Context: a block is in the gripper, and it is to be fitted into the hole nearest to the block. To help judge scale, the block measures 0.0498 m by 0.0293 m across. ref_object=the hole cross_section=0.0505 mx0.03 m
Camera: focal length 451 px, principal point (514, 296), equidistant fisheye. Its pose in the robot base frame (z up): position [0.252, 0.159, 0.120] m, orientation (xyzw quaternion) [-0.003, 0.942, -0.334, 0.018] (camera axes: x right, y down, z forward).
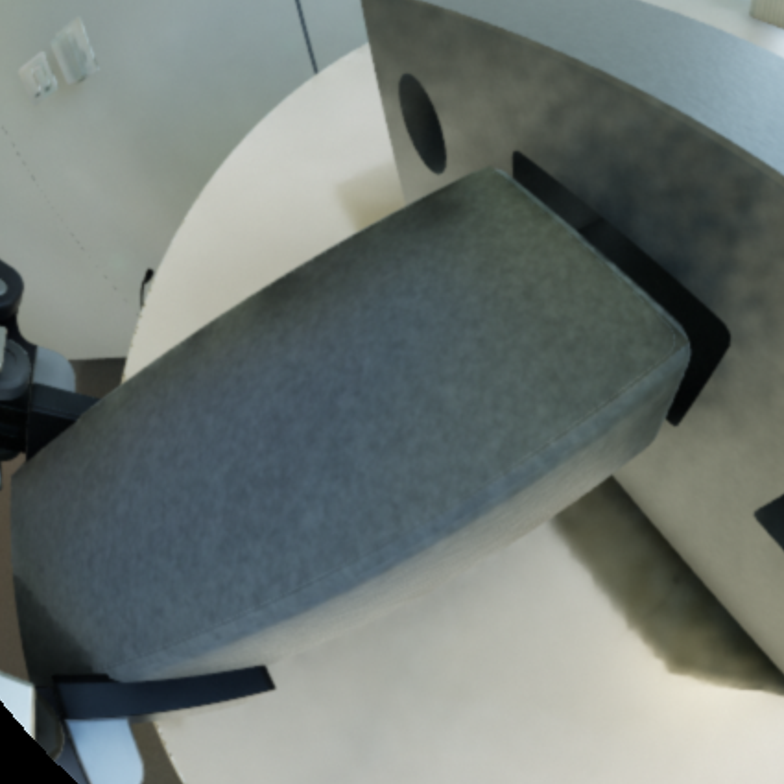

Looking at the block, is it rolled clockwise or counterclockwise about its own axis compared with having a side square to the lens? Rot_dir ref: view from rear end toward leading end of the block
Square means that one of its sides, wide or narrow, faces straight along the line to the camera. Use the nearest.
counterclockwise
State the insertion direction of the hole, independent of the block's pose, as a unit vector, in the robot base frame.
[-0.82, -0.57, 0.00]
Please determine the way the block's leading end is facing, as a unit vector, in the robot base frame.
[-0.82, -0.56, 0.09]
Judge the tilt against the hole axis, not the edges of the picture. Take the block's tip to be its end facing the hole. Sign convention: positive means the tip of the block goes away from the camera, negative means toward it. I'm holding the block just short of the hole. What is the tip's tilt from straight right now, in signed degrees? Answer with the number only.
-4.6
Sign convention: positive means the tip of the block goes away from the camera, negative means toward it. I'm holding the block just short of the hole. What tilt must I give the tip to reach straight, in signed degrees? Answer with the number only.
4.6
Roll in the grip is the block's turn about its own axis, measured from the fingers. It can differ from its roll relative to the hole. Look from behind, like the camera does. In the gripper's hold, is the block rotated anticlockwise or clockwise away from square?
It's rotated anticlockwise by 1.6 degrees.
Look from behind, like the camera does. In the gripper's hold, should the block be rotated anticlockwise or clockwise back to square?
It should be rotated clockwise by 1.6 degrees.
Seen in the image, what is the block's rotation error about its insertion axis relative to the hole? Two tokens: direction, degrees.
anticlockwise 1.5
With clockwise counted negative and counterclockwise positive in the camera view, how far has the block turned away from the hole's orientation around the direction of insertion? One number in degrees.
+1.5°
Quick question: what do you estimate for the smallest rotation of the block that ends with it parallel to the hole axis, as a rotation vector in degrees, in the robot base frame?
[3, -4, 1]
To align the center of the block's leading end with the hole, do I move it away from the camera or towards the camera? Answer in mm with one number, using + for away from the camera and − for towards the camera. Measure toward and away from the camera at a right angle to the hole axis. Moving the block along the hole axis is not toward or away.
0.1
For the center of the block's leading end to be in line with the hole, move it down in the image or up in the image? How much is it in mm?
0.0 mm
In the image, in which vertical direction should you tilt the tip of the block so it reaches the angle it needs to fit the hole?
Down
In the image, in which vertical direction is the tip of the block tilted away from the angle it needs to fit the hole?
Up
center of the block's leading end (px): (586, 291)
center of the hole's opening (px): (596, 286)
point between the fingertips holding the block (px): (215, 559)
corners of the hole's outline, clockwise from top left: (511, 145), (736, 334), (675, 429), (516, 259)
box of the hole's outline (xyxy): [511, 145, 736, 429]
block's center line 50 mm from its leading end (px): (324, 450)
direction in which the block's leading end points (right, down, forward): [0.83, -0.50, 0.25]
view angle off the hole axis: 61.1°
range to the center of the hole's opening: 7.8 cm
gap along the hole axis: 2.2 mm
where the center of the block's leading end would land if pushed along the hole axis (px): (596, 285)
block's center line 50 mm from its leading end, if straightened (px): (313, 443)
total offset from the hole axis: 0.1 mm
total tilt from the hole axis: 5.1°
